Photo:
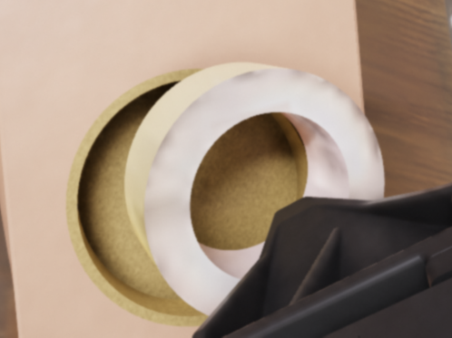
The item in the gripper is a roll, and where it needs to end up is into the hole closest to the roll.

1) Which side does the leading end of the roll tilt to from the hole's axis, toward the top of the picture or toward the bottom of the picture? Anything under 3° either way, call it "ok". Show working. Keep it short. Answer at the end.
Leading end at (239, 175)
20 mm back along its center line: (264, 191)
If it were straight, that would be at (256, 186)
The difference has a component of 6.3 px toward the bottom of the picture
At about 3.62 px/mm, that's 6.3 / 3.62 = 1.7 mm
Its tail end leans asin(1.7 / 20) = 5° that way, so its leading end points toward the top of the picture
Answer: Up
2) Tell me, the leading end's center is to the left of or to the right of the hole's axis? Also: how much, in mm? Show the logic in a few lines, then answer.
Leading end at (239, 175), hole at (201, 197)
Gap along the axis ≈ 6.8 mm
Pushed straight in, it lands at (234, 172)
Its miss has a component of 33.5 px to the right
Scale that way ≈ 3.15 px/mm
Offset = 33.5 / 3.15 = 10.6 mm
Answer: Right, 10.6 mm
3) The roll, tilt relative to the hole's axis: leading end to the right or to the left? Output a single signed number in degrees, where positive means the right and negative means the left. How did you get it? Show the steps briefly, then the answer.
Leading end at (239, 175)
20 mm back along its center line: (264, 191)
If it were straight, that would be at (256, 186)
The difference has a component of 8.0 px to the right
At about 3.49 px/mm, that's 8.0 / 3.49 = 2.3 mm
Its tail end leans asin(2.3 / 20) = 7° that way, so its leading end points to the left
Answer: -7
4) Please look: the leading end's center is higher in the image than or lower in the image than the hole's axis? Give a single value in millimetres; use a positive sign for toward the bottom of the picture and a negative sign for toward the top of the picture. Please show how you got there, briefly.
Leading end at (239, 175), hole at (201, 197)
Gap along the axis ≈ 6.8 mm
Pushed straight in, it lands at (234, 172)
Its miss has a component of 22.6 px toward the top of the picture
Scale that way ≈ 3.2 px/mm
Offset = 22.6 / 3.2 = 7.1 mm
Answer: -7.1
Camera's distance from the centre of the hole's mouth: 20.7 cm
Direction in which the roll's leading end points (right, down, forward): [-0.40, -0.08, 0.91]
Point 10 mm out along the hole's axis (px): (207, 202)
